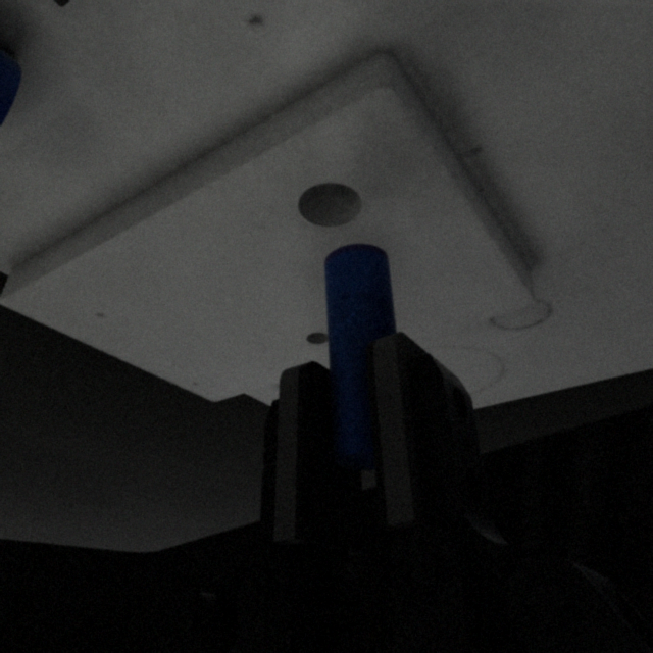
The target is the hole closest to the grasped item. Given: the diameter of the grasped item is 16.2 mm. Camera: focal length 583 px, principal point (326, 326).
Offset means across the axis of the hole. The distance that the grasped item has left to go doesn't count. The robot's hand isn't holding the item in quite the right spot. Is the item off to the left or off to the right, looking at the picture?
It's off to the right.

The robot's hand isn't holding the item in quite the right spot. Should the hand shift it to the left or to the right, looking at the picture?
It should shift it to the left.

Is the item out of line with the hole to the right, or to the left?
right

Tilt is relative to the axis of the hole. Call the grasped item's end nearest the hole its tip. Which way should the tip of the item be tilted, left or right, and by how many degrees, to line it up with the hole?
Right, 2 degrees

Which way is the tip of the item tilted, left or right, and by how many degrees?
Left, 2 degrees
